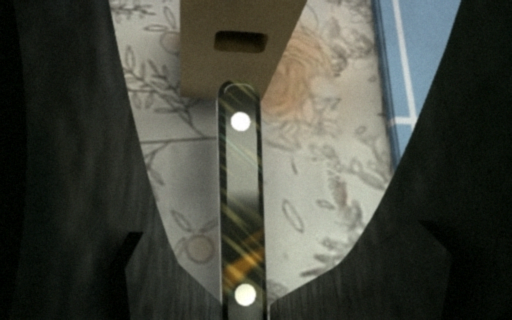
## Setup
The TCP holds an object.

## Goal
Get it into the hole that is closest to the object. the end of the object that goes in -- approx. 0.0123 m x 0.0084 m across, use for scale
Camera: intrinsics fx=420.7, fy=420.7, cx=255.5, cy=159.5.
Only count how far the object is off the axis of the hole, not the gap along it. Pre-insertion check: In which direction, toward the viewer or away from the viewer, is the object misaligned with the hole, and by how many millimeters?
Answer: Away from the viewer, 7.2 mm

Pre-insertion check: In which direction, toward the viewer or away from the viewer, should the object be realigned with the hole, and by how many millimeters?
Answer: Toward the viewer, 7.2 mm

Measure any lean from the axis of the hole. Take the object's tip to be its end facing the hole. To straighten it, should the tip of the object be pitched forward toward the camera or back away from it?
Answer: The tip should be pitched back away from the camera.

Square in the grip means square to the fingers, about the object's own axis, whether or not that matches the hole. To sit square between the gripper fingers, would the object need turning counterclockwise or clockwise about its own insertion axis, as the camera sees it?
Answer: Counterclockwise

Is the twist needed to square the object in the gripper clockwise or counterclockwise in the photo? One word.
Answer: counterclockwise

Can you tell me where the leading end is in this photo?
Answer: (237, 83)

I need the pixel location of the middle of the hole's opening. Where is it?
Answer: (240, 42)

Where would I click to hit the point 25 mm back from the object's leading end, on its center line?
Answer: (239, 166)

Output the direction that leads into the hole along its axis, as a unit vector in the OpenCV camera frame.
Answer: [-0.03, -0.96, 0.27]

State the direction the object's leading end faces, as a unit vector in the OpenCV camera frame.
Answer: [-0.03, -0.98, 0.20]

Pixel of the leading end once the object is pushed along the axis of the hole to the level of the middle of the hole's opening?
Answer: (237, 55)

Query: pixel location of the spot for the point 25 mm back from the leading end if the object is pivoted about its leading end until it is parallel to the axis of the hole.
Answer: (239, 165)
